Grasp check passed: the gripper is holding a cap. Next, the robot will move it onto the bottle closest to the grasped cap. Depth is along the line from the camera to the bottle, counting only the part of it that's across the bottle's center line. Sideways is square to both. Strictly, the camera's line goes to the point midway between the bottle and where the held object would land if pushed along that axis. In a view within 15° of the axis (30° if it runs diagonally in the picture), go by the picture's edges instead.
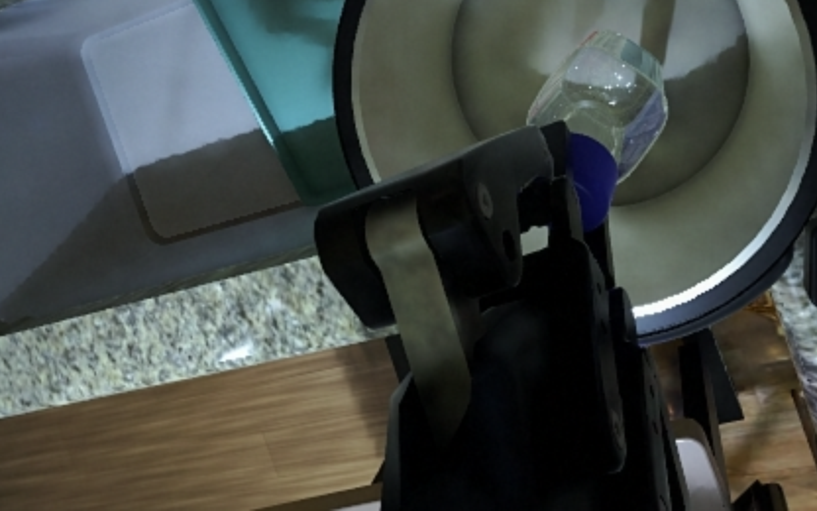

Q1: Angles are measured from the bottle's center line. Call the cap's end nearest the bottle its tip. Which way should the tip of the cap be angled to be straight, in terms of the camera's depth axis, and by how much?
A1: Away from the camera, 22°

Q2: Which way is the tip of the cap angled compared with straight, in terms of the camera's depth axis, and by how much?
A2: Toward the camera, 22°

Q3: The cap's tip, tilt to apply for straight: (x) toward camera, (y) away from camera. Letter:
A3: y
